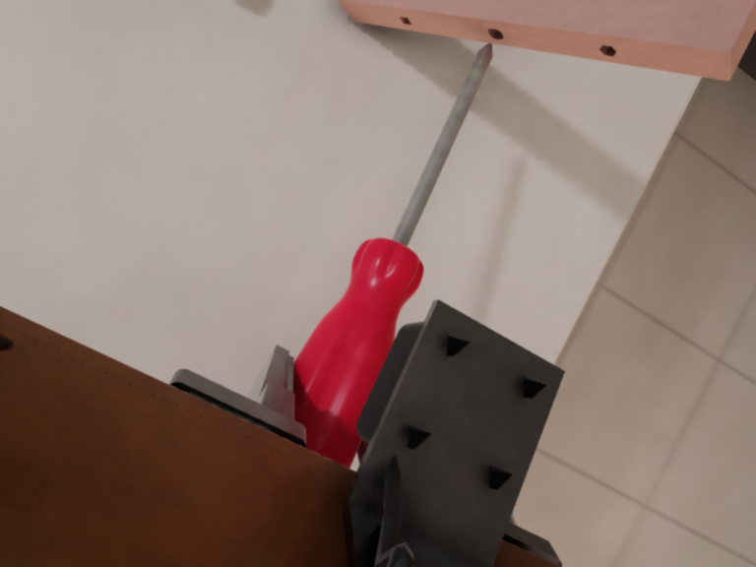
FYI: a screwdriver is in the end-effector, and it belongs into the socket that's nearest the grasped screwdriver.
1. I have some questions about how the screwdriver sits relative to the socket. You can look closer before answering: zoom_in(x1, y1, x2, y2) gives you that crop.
zoom_in(410, 0, 540, 130)
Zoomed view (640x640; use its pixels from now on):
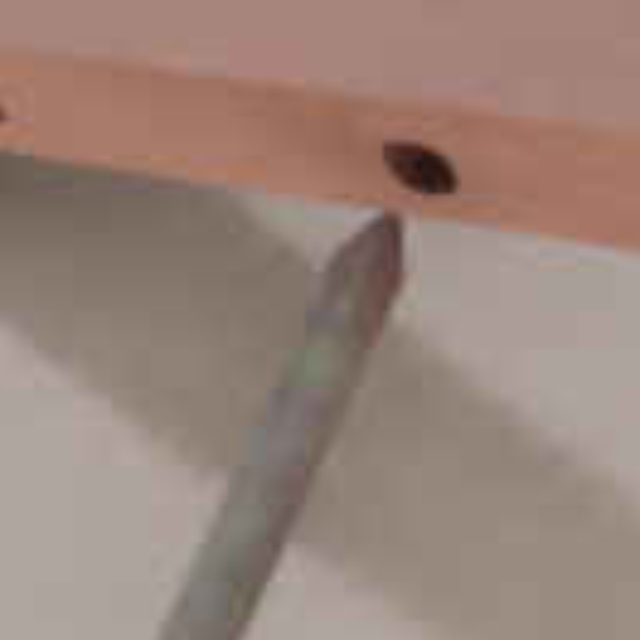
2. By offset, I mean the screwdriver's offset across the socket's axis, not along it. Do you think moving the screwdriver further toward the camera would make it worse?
No
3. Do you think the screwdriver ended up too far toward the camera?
No
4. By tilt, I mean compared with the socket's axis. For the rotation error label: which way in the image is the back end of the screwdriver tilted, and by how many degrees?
Right, 3°
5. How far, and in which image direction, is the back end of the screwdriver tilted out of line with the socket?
3° to the right
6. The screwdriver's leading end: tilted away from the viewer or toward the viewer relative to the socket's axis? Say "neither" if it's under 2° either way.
Away
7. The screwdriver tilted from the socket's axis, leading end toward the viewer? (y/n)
No
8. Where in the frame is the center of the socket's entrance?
[419, 168]
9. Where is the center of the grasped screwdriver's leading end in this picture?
[392, 216]
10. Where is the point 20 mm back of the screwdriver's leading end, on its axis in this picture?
[301, 414]
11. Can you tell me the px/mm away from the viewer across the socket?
6.7
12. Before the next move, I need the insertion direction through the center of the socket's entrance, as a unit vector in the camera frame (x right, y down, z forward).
[0.47, -0.88, 0.05]
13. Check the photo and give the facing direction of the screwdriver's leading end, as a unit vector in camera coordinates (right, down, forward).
[0.40, -0.87, 0.30]
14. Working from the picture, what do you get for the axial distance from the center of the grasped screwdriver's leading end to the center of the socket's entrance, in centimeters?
0.33 cm
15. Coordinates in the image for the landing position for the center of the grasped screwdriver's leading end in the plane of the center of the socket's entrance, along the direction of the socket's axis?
[412, 179]
